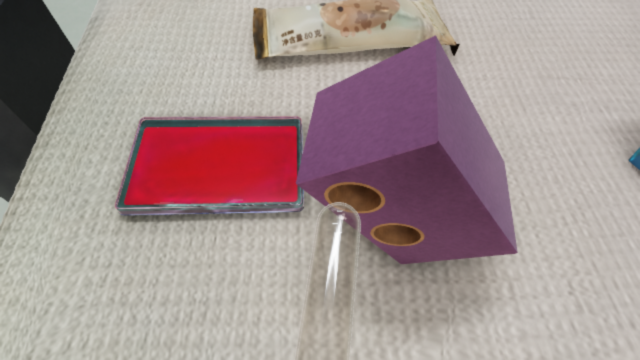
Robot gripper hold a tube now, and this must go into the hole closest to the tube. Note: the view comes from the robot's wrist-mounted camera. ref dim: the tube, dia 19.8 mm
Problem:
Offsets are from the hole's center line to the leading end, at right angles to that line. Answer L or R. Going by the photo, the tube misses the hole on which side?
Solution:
L

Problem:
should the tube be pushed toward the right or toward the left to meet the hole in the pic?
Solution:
toward the right

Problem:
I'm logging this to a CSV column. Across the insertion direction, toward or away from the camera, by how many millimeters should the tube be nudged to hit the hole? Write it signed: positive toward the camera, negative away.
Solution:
-1.7
